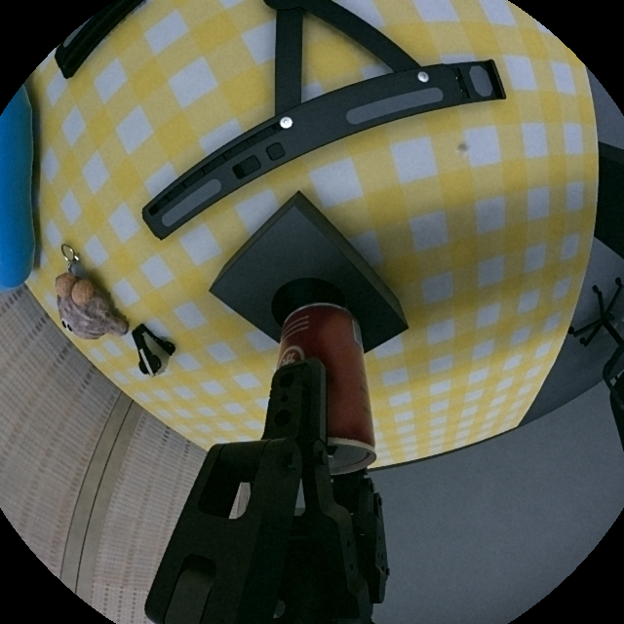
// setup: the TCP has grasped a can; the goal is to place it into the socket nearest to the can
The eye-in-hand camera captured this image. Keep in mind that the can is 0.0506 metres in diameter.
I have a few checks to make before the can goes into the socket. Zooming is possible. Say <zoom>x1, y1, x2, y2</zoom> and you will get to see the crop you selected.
<zoom>230, 250, 390, 410</zoom>
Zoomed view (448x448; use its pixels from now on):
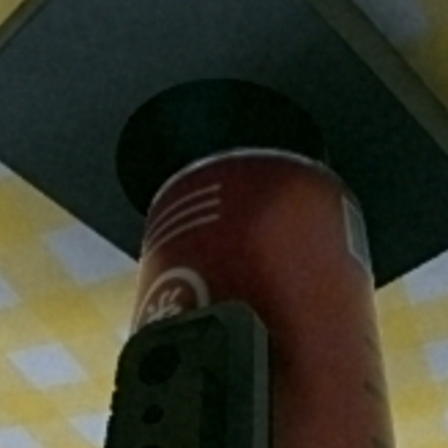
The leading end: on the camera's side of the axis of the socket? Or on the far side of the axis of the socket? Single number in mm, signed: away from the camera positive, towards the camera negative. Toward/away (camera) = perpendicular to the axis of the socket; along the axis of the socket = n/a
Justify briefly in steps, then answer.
Leading end at [255, 229], socket at [221, 169]
Gap along the axis ≈ 12.4 mm
Pushed straight in, it lands at [255, 194]
Its miss has a component of 24.3 px away from the camera
Scale that way ≈ 3.14 px/mm
Offset = 24.3 / 3.14 = 7.7 mm
=> 7.7
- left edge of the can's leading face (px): [148, 225]
